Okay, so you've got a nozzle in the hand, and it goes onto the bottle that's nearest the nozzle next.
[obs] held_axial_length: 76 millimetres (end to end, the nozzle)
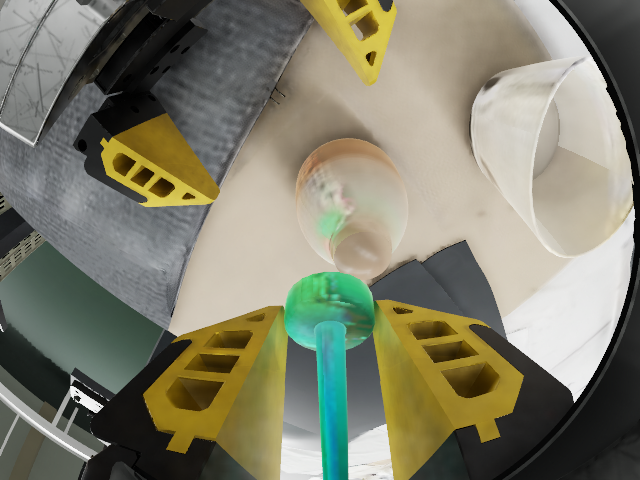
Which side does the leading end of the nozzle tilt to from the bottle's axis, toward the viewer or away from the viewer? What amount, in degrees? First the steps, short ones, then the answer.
If it were straight, the nozzle would be seen about 43° from end-on
It's seen about 47° from end-on
Its rear end leans 47 - 43 = 4° away from the viewer, so its leading end points toward the viewer
Answer: toward, 4°
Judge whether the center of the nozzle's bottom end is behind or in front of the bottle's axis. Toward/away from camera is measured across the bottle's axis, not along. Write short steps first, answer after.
Leading end at [329, 302], bottle at [363, 257]
Gap along the axis ≈ 19.4 mm
Pushed straight on, it lands at [328, 271]
Its miss has a component of 9.8 px away from the viewer
Scale that way ≈ 1.95 px/mm
Offset = 9.8 / 1.95 = 5.0 mm
Answer: behind
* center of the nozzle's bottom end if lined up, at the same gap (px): [369, 288]
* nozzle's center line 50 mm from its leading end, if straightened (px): [331, 434]
